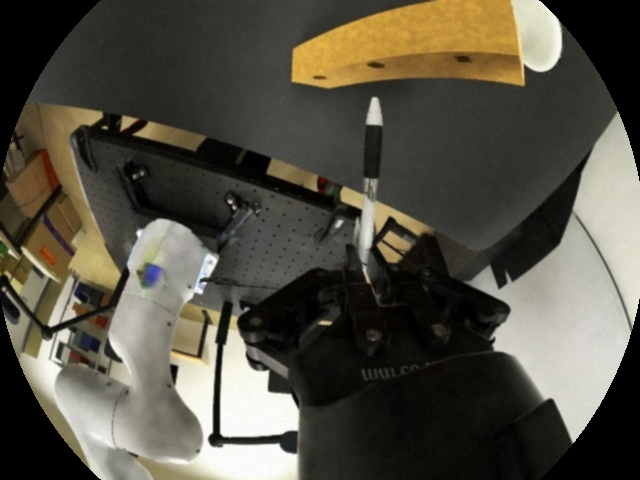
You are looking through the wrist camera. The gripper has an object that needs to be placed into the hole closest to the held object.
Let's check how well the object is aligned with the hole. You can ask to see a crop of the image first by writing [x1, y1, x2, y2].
[320, 0, 470, 150]
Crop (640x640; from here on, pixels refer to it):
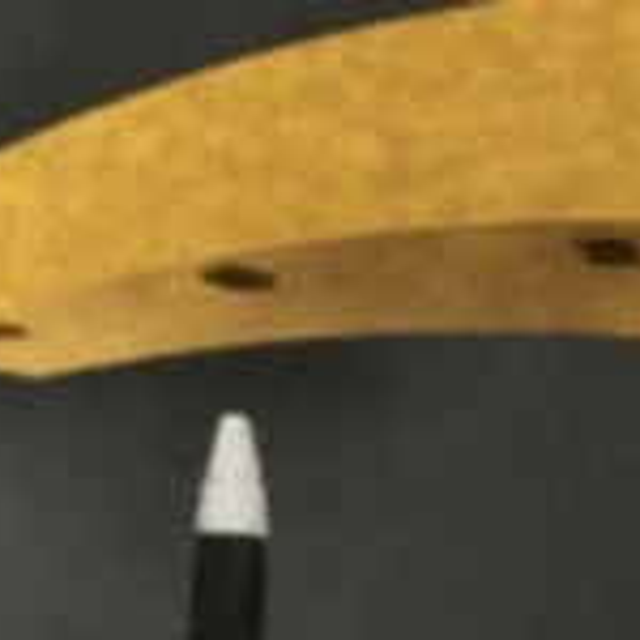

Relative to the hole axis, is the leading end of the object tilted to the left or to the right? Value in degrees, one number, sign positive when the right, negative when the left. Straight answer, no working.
-1

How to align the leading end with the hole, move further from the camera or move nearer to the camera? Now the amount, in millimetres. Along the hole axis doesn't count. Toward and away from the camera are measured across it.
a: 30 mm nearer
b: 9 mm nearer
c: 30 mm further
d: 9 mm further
d

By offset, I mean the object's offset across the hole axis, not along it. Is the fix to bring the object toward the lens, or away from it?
Away from the lens, 9 mm.

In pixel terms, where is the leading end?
(234, 416)

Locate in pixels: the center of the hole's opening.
(238, 279)

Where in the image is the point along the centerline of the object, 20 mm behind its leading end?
(230, 543)

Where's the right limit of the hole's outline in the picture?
(277, 282)

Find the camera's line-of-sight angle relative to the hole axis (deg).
70

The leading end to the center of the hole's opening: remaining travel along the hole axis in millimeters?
26 mm

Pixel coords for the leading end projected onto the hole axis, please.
(234, 427)

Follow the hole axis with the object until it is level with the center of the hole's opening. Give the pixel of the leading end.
(239, 260)
